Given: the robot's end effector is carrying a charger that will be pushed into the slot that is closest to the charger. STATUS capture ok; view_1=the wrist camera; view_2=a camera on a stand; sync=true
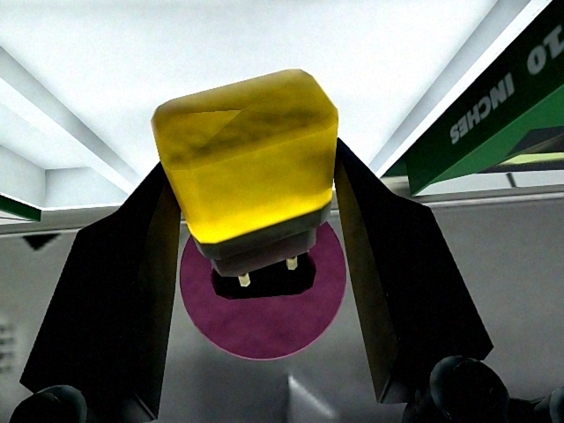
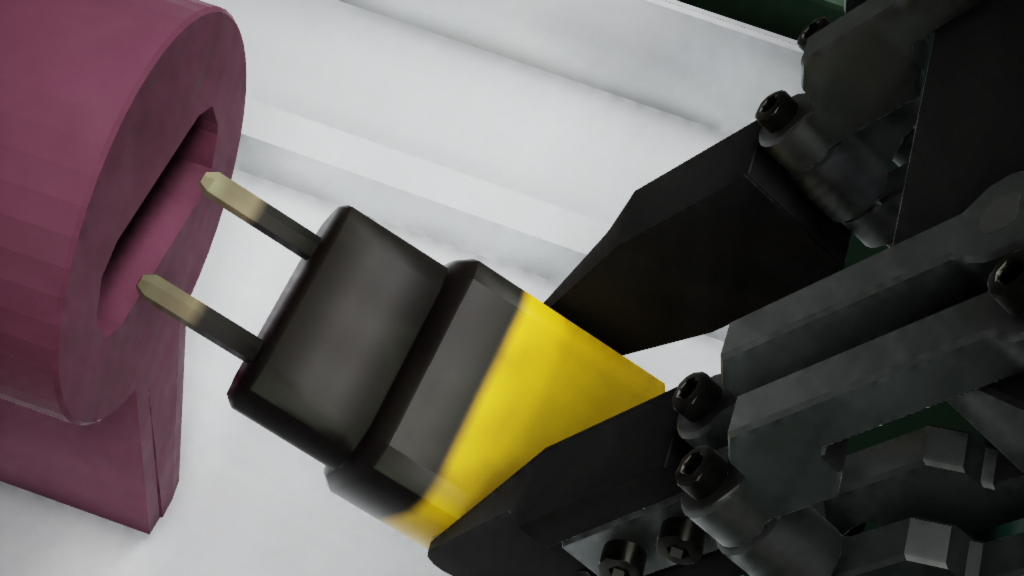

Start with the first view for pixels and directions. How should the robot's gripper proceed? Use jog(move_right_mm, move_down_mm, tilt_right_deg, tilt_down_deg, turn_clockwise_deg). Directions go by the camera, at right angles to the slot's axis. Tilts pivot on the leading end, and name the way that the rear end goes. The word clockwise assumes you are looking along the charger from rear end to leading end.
jog(-2.2, -1.3, 4, 24, 0)
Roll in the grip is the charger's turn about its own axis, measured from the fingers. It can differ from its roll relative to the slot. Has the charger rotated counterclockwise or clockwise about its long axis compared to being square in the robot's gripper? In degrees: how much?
counterclockwise, 16.3°
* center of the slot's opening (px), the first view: (263, 272)
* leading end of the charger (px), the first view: (268, 275)
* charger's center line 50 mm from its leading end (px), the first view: (255, 187)
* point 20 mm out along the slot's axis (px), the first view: (261, 269)
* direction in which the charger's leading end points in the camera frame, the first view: [0.05, 0.59, 0.81]
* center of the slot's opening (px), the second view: (160, 219)
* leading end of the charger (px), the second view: (171, 228)
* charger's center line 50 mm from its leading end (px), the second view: (461, 410)
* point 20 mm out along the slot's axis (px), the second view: (292, 264)
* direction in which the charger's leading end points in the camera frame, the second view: [-0.81, -0.53, -0.26]
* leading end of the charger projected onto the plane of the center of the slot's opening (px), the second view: (154, 222)
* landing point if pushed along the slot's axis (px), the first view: (269, 275)
